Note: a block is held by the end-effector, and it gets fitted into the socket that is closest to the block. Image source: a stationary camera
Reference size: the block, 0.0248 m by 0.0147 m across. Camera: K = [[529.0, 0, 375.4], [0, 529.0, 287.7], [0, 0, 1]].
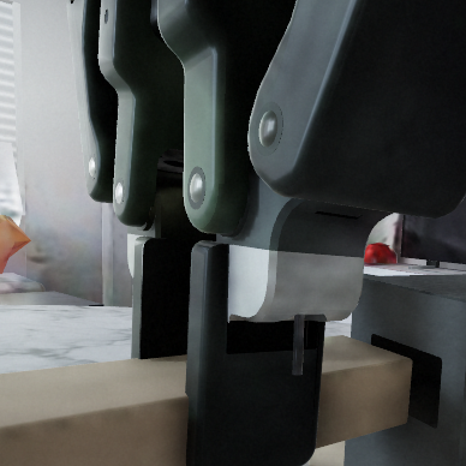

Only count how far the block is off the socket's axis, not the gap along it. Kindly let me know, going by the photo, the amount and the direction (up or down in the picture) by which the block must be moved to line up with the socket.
Down, 1.4 mm
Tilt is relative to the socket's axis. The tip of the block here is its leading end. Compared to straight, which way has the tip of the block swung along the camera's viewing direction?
Away from the camera
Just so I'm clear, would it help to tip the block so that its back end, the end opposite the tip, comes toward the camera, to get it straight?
No
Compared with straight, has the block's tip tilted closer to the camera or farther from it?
Farther from the camera.
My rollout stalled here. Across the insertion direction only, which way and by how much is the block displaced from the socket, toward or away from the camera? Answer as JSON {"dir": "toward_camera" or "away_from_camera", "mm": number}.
{"dir": "away_from_camera", "mm": 5.1}
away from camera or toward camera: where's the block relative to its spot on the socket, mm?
away from camera, 5.1 mm
